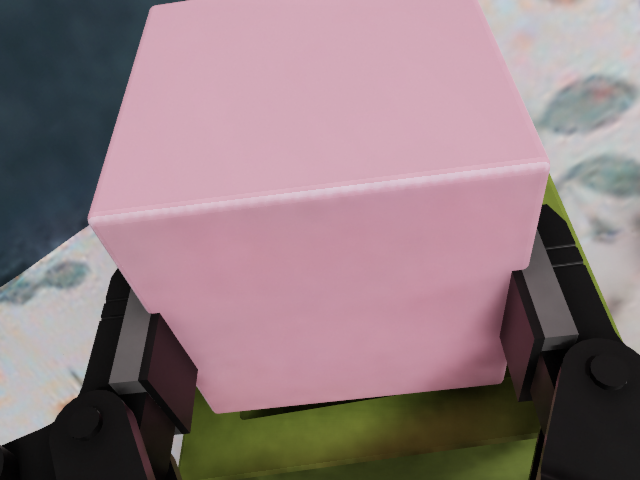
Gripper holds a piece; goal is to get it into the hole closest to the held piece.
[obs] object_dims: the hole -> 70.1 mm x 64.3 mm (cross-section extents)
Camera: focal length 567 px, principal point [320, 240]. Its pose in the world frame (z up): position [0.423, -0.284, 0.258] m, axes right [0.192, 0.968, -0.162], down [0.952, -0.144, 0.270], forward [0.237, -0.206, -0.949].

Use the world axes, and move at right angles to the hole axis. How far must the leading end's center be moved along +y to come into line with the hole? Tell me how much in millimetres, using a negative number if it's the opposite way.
+3
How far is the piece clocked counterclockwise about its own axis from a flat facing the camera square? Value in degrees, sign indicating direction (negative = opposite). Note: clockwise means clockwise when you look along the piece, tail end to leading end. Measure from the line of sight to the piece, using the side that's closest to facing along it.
-5.7
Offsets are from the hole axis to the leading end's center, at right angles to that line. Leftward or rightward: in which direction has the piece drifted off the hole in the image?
Leftward
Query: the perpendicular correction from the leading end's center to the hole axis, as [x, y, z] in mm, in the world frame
[-2.3, 2.6, -3.3]
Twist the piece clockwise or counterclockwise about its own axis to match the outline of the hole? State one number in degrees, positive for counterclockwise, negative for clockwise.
-1.2
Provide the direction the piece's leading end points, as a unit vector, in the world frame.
[0.81, -0.10, -0.58]
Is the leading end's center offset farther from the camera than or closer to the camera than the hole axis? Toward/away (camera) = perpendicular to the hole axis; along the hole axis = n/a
closer
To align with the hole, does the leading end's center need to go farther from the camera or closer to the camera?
farther
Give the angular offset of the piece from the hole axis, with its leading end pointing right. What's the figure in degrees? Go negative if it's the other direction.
-8.1
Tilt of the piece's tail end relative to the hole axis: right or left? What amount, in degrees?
8.1 deg right
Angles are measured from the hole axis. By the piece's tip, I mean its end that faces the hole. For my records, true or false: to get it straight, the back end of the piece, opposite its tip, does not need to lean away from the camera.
False
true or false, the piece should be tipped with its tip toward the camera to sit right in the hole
true
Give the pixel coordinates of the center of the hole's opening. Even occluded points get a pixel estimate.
[362, 294]
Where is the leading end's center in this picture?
[346, 290]
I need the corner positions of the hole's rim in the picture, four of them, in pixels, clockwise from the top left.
[256, 238], [466, 188], [518, 375], [239, 420]
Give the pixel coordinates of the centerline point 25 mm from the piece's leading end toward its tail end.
[333, 231]
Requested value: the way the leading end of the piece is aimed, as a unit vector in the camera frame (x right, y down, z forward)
[0.15, 0.63, 0.76]
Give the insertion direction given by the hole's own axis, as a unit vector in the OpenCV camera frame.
[0.31, 0.64, 0.70]
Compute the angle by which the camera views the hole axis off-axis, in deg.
39.0
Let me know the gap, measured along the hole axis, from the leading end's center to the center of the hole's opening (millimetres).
8
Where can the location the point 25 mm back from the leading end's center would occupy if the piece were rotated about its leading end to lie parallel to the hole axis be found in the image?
[316, 229]
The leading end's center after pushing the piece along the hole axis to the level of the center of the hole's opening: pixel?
[354, 307]
